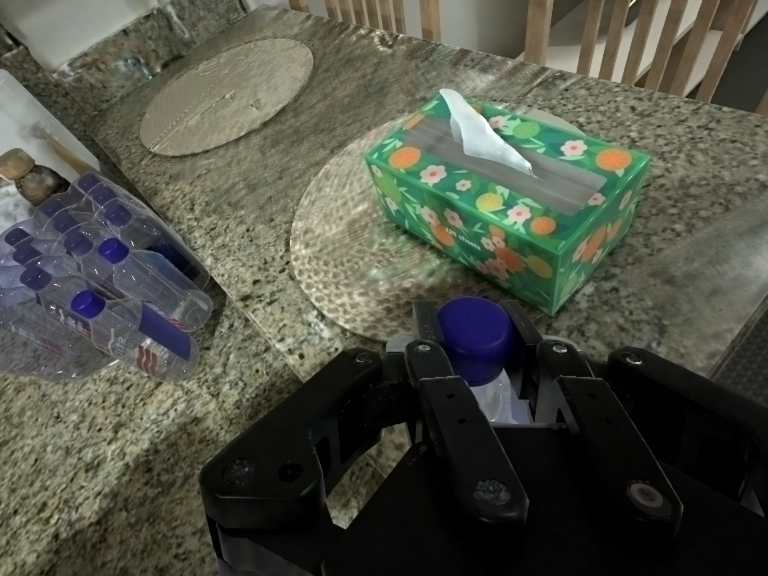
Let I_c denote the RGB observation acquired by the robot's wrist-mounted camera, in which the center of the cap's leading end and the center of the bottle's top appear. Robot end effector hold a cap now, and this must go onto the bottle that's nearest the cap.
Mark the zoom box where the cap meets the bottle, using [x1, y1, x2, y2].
[420, 300, 580, 460]
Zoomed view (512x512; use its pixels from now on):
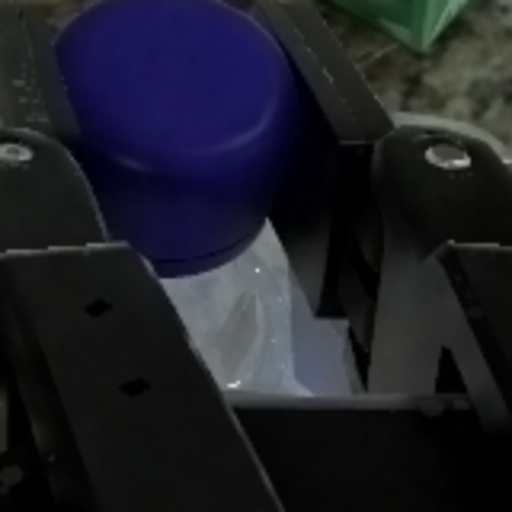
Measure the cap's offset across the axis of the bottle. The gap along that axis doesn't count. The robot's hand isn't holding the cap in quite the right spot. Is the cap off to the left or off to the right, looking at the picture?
It's off to the right.
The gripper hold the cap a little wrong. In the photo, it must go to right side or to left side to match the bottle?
Left side
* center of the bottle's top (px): (162, 281)
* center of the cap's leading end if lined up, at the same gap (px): (144, 214)
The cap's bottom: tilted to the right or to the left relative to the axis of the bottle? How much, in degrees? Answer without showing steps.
15° left
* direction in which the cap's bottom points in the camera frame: [0.02, 0.70, 0.72]
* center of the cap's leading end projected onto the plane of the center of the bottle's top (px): (167, 245)
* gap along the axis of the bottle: 22.7 mm
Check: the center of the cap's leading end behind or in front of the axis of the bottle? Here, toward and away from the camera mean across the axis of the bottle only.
behind
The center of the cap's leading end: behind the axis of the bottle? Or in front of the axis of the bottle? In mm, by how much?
4.8 mm behind
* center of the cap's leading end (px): (150, 175)
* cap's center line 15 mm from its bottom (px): (166, 100)
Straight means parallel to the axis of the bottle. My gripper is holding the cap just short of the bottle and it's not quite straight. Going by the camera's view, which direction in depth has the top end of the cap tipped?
Away from the camera
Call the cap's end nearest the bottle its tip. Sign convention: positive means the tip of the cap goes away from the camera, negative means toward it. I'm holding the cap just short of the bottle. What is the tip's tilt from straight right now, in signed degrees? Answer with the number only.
-8
